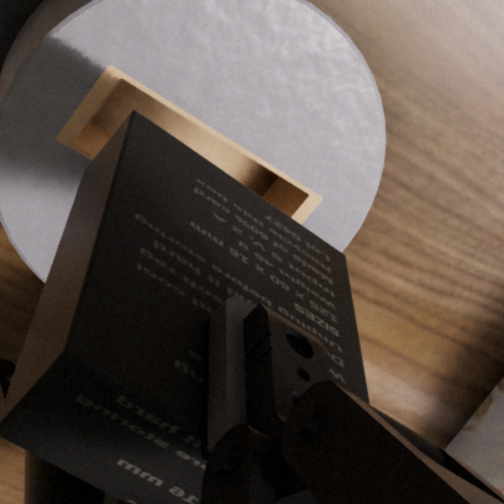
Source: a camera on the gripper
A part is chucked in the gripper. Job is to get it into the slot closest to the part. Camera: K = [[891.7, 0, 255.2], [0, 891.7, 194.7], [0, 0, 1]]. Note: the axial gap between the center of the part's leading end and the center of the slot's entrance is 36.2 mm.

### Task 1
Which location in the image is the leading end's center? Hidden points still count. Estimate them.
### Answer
(218, 214)

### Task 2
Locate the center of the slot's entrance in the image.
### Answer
(196, 170)

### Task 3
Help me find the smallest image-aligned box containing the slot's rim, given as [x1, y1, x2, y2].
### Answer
[72, 77, 309, 251]

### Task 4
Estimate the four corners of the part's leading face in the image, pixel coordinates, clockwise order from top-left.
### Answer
(133, 107), (346, 255), (293, 308), (83, 171)

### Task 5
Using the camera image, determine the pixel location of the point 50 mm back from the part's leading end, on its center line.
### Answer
(211, 335)

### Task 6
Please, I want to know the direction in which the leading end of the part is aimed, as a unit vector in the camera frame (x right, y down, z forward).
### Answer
[0.00, -0.50, 0.87]

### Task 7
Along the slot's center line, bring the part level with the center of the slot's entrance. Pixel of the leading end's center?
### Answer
(197, 152)

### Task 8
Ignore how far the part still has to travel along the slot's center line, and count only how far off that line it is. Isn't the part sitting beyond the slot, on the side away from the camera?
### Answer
No

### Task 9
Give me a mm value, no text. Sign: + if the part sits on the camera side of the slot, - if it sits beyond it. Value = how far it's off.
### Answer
5.6

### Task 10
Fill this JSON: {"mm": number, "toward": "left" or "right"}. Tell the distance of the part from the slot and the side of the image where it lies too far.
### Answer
{"mm": 2.0, "toward": "right"}

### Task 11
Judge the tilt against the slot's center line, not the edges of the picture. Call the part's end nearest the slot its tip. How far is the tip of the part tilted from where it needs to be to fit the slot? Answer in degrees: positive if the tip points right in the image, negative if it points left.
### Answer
+11°

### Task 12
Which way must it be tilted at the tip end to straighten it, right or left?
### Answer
left

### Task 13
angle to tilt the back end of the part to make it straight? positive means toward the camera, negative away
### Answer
-3°

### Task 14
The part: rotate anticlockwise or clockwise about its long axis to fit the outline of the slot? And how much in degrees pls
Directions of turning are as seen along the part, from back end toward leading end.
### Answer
0 deg

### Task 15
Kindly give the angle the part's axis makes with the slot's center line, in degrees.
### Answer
12 deg
